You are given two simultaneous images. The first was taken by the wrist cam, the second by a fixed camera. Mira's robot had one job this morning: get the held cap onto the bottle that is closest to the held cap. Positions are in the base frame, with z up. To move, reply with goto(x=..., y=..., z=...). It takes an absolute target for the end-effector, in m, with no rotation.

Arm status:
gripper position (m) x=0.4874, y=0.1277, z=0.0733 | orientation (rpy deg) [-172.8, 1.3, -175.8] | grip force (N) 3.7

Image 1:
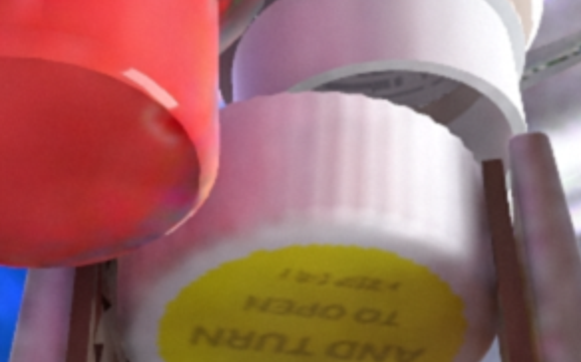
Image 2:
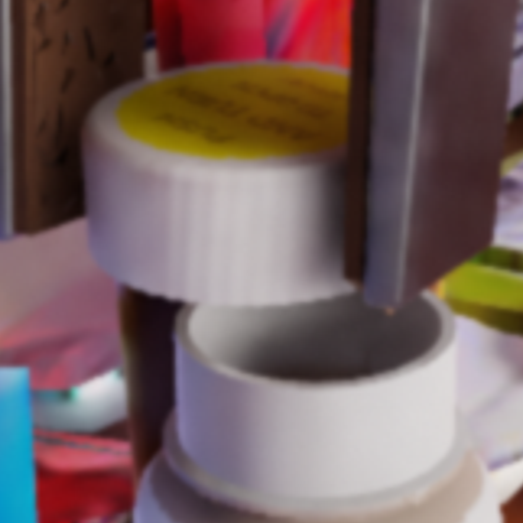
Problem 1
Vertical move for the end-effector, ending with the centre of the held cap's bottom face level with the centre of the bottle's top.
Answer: goto(x=0.4874, y=0.1277, z=0.0654)
